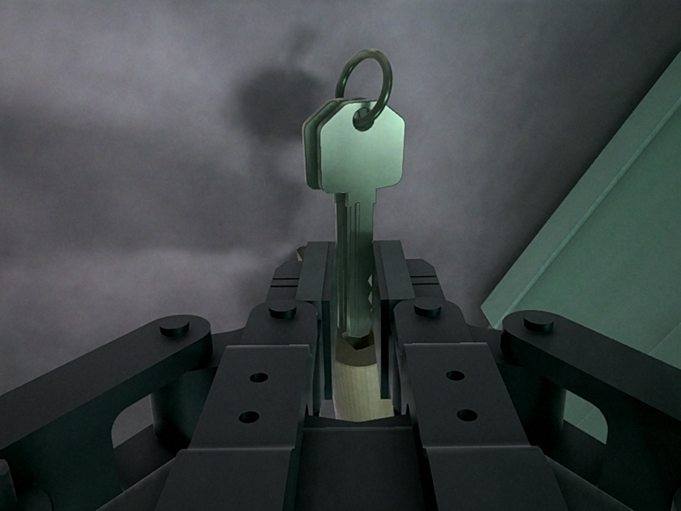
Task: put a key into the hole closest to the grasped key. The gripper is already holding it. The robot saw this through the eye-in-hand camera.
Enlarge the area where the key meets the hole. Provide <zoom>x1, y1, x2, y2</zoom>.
<zoom>280, 210, 430, 360</zoom>
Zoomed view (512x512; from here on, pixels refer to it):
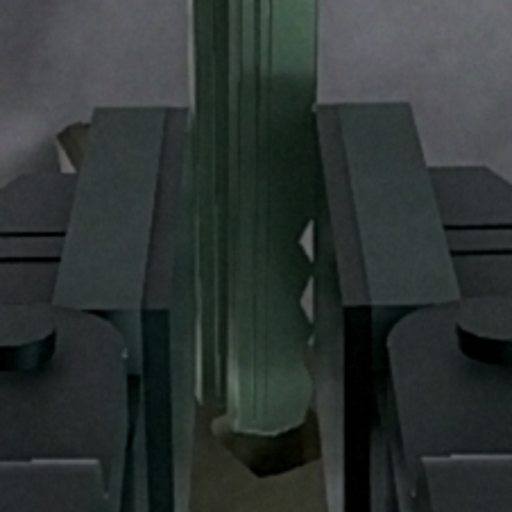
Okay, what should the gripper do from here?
Swing the key's back end 5.1° left and 15.7° toward the camera, pivoting on its leading end. Move the key 2 mm right. Then push it straight in.
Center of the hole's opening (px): [275, 434]
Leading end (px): [250, 417]
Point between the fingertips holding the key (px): [253, 271]
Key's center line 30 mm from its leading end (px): [249, 53]
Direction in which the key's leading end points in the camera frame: [0.01, 0.89, 0.45]
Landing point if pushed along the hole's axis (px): [252, 435]
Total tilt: 16.5°
